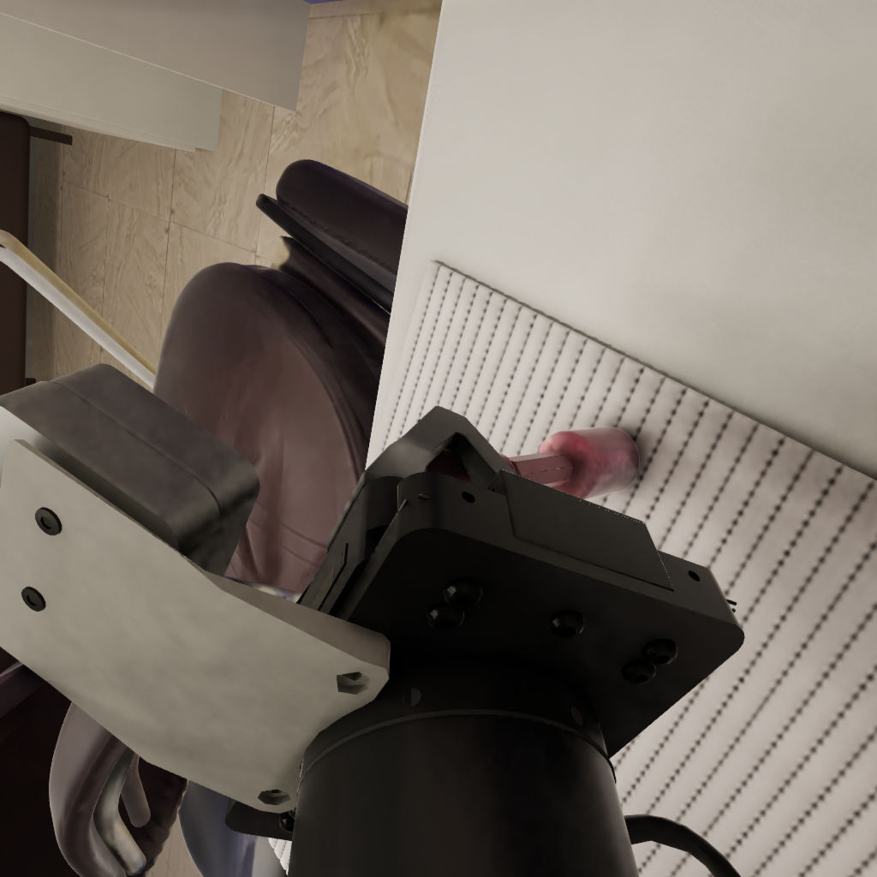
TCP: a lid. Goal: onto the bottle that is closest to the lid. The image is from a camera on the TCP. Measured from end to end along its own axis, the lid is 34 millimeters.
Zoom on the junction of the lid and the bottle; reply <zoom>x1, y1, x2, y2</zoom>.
<zoom>390, 400, 560, 570</zoom>
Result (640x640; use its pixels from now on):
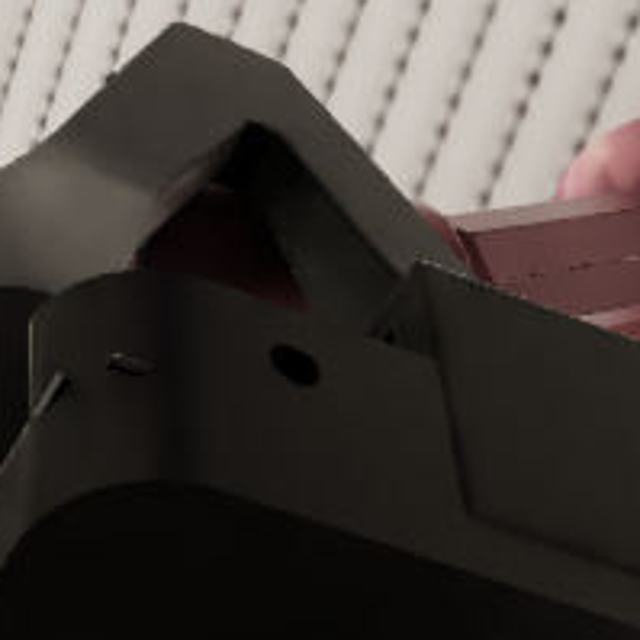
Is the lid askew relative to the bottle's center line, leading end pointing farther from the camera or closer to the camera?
Closer
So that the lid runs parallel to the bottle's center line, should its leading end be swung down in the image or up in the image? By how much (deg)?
Up, 12°
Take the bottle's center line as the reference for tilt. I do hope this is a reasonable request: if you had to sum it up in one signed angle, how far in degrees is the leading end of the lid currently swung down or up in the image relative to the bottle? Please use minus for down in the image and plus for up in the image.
-12°
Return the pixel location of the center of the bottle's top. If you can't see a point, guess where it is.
[438, 288]
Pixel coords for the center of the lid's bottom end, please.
[415, 293]
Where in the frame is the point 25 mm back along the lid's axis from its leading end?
[175, 267]
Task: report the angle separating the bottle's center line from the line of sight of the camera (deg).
40°
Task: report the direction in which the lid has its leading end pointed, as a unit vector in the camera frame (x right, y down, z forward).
[0.83, 0.12, 0.55]
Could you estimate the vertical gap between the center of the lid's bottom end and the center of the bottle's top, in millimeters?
3.4 mm
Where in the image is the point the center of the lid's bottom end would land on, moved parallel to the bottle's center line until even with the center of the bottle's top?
[439, 289]
